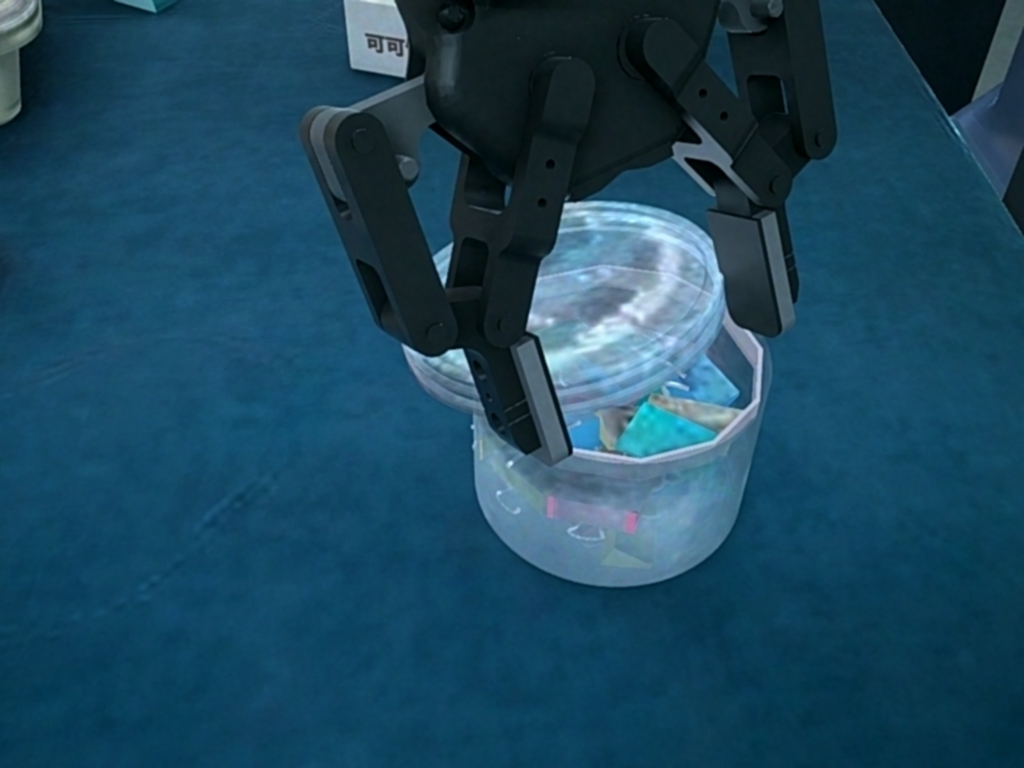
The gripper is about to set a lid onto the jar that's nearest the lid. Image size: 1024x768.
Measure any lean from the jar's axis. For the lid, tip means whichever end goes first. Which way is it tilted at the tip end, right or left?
right
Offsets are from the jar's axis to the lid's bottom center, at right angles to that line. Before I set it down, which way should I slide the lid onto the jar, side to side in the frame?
Right
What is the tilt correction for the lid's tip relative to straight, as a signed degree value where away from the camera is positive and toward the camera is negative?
+6°
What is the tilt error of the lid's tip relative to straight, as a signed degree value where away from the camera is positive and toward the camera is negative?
-6°
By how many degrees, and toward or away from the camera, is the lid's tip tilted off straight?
6 degrees, toward the camera.
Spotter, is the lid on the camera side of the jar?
Yes
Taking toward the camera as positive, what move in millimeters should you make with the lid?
-2.4 mm
